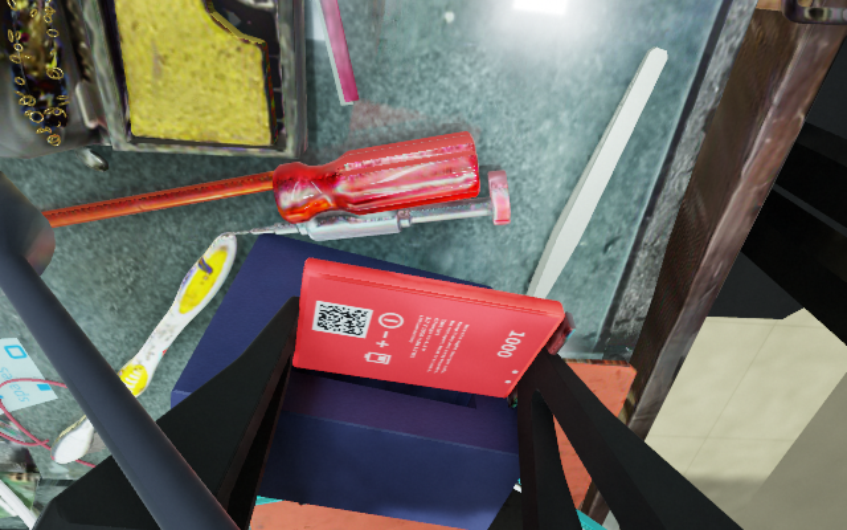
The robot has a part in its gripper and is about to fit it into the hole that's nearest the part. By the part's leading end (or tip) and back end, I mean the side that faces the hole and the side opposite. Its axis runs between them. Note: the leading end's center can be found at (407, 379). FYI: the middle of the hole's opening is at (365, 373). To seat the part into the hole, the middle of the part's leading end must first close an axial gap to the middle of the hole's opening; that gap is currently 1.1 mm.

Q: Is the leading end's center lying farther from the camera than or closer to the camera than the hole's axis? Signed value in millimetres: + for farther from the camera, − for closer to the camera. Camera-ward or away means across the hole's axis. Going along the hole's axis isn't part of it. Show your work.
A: Leading end at (407, 379), hole at (365, 373)
Gap along the axis ≈ 1.1 mm
Pushed straight in, it lands at (406, 381)
Its miss has a component of 6.0 px farther from the camera
Scale that way ≈ 2.32 px/mm
Offset = 6.0 / 2.32 = 2.6 mm
Answer: 2.6
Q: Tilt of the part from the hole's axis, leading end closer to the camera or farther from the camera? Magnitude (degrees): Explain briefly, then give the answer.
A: If it were straight, the part would be seen about 47° from end-on
It's seen about 34° from end-on
Its back end leans 47 - 34 = 13° closer to the camera, so its leading end points farther from the camera
Answer: 13° farther
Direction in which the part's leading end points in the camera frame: [-0.24, 0.69, 0.69]
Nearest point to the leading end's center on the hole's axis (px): (365, 371)
